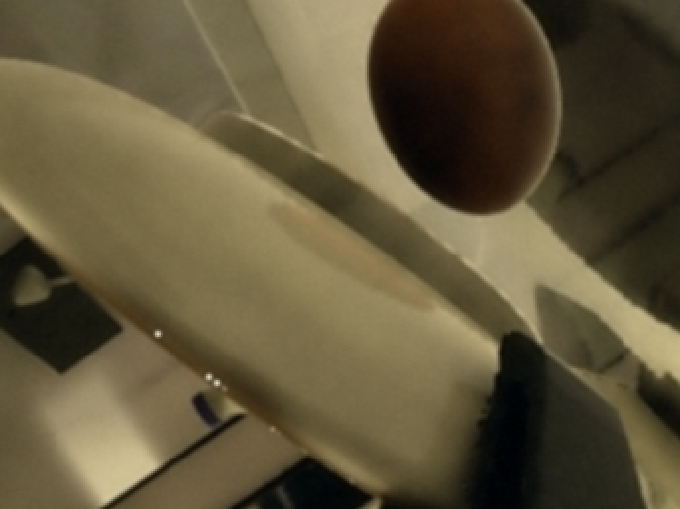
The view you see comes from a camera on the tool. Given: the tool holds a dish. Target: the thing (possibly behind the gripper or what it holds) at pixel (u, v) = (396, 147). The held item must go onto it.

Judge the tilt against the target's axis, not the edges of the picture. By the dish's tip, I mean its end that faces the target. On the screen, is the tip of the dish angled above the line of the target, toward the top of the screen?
Yes
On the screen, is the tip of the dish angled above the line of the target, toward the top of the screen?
Yes
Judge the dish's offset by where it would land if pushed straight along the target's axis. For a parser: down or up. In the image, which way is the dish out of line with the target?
down
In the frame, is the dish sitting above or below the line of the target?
Below
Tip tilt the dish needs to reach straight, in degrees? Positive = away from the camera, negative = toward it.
-2°
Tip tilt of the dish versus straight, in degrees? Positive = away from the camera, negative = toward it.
+2°
